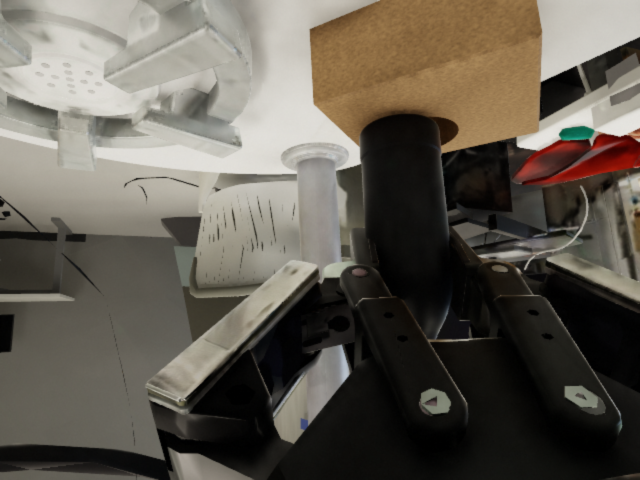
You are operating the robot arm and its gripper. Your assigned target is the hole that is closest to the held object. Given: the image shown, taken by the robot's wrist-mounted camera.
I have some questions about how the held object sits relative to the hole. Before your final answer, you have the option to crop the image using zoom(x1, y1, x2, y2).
zoom(230, 0, 610, 380)
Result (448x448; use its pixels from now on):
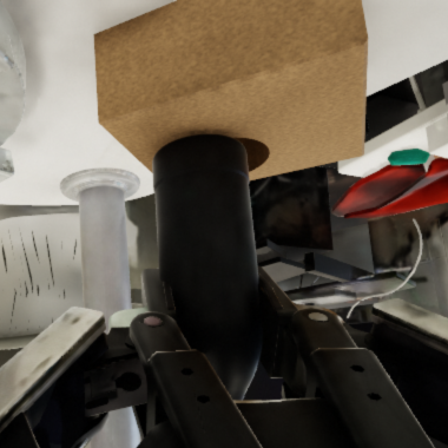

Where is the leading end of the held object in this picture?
(198, 154)

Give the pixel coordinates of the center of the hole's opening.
(219, 161)

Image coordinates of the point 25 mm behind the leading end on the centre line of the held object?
(203, 223)

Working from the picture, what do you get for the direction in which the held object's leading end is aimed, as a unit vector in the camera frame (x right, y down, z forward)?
[-0.03, -0.98, 0.19]

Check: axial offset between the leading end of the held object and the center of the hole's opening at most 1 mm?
Yes

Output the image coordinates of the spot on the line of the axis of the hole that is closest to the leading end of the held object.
(220, 163)

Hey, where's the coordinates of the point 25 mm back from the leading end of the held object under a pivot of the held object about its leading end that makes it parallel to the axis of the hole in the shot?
(204, 223)

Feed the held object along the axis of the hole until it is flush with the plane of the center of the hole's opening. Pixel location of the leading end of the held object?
(198, 152)

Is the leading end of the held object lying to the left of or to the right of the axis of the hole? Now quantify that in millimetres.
Left, 7.1 mm

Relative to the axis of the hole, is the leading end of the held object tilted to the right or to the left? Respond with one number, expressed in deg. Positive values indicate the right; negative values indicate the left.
1

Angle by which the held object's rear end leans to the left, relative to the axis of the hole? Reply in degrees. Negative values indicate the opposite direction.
1

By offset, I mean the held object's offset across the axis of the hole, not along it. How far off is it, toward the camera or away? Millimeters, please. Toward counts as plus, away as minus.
+10.0 mm

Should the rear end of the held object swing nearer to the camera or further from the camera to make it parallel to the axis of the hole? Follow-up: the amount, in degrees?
0°
